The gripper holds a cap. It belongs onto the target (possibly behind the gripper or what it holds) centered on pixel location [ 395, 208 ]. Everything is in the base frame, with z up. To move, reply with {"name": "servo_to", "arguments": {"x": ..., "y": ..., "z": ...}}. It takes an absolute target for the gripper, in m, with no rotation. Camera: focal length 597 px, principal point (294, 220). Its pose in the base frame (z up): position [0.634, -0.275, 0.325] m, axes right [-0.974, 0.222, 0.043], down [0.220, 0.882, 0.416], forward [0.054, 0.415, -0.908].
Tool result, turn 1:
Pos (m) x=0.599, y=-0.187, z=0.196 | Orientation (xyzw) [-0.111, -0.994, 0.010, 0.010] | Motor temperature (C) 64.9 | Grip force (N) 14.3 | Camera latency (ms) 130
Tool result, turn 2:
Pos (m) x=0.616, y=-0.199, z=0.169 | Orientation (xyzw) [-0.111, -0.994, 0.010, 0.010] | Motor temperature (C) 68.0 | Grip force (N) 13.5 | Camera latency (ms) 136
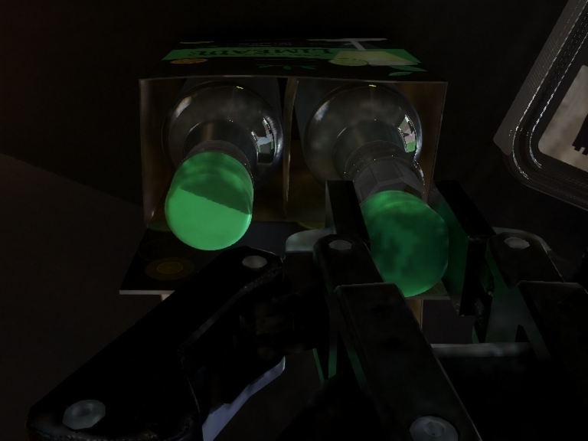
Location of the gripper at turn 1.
x=0.599, y=-0.187, z=0.196
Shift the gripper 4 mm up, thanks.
{"name": "servo_to", "arguments": {"x": 0.616, "y": -0.199, "z": 0.173}}
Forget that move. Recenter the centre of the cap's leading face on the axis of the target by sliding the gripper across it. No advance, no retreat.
{"name": "servo_to", "arguments": {"x": 0.612, "y": -0.201, "z": 0.169}}
